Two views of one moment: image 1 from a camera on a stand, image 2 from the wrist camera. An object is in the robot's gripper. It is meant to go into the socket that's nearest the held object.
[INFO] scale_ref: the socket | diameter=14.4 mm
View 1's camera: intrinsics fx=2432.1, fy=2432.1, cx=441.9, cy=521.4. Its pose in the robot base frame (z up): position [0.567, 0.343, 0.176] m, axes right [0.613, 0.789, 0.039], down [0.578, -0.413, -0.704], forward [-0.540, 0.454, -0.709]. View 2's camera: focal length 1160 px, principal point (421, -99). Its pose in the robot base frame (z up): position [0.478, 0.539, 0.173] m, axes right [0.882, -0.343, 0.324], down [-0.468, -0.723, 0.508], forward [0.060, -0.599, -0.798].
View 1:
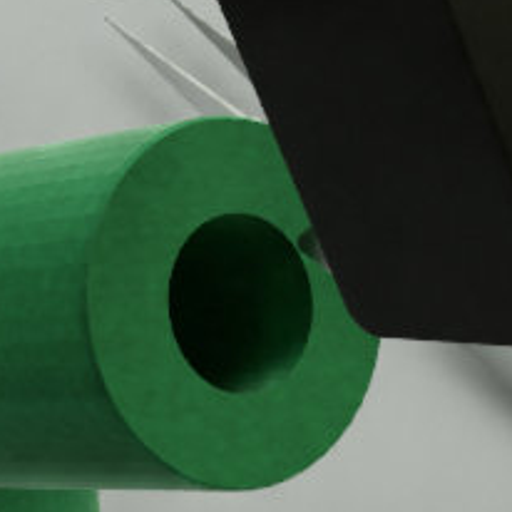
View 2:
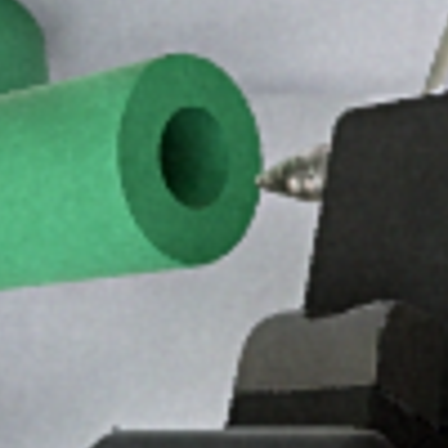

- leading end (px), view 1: (303, 242)
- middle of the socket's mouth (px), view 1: (242, 303)
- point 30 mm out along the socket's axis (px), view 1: (501, 283)
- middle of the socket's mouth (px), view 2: (195, 156)
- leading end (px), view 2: (257, 182)
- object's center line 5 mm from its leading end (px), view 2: (288, 178)
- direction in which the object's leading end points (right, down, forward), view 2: [-0.88, 0.22, 0.41]
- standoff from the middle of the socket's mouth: 12 mm
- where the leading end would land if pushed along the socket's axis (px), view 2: (190, 193)
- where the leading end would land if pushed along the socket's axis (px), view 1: (206, 252)

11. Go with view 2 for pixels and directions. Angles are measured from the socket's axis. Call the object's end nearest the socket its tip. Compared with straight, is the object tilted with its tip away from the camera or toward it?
It's tilted with its tip toward the camera.

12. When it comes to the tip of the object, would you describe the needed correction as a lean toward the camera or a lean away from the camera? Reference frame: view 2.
Away

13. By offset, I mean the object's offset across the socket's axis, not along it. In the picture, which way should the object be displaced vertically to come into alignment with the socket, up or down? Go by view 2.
Up

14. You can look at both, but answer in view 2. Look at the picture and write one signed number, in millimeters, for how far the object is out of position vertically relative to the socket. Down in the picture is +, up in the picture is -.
+5 mm

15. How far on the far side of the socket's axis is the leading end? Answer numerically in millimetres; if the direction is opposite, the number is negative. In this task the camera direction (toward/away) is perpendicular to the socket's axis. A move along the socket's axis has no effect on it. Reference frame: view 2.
-2

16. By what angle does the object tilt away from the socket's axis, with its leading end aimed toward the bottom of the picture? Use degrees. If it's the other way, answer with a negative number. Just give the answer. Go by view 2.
-1
